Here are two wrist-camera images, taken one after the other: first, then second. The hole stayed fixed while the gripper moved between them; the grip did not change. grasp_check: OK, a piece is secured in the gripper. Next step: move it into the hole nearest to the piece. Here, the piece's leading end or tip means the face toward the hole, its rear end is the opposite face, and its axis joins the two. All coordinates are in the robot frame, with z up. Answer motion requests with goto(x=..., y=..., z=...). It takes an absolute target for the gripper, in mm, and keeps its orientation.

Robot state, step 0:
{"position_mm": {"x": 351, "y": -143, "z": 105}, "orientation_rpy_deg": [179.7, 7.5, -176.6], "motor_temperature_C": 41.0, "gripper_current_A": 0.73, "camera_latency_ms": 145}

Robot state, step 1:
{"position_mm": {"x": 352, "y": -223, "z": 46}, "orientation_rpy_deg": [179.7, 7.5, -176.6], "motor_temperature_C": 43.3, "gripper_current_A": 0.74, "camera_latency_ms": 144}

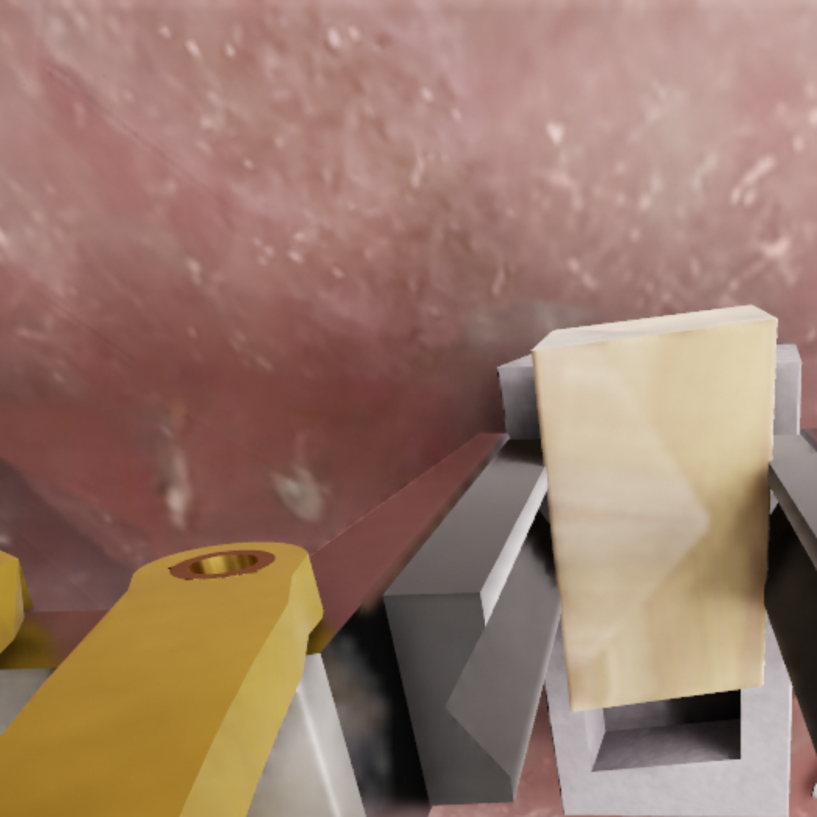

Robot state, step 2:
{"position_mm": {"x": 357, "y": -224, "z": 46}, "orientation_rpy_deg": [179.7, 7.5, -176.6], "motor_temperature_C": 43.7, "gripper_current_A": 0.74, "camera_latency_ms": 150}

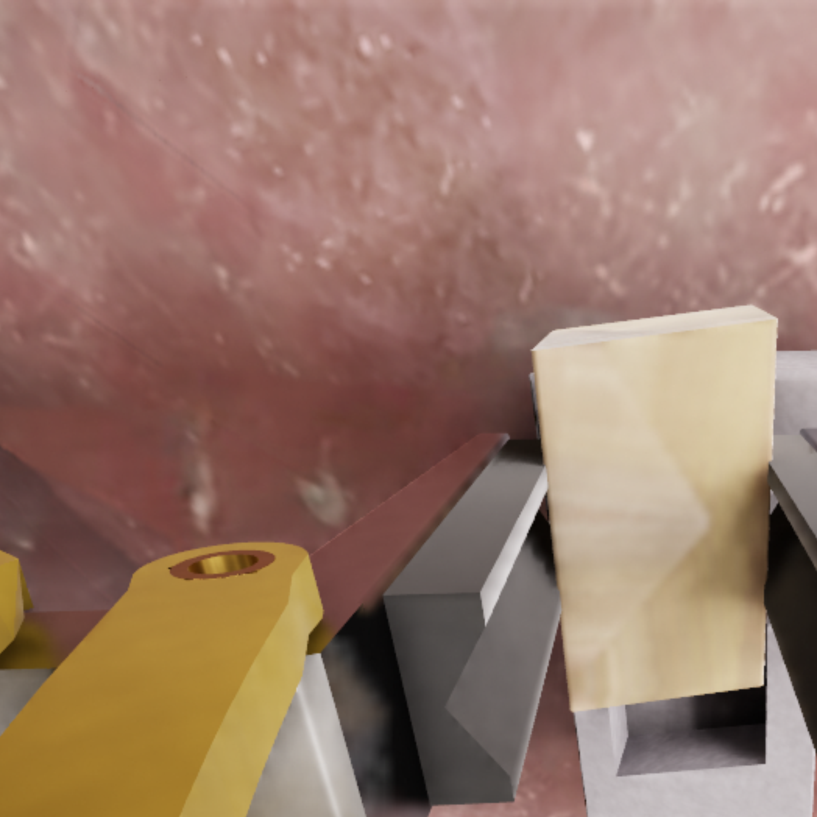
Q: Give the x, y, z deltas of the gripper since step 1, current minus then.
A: {"x": 5, "y": -1, "z": 0}
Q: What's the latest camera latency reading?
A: 150 ms
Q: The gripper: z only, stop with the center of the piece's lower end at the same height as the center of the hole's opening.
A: goto(x=357, y=-224, z=43)
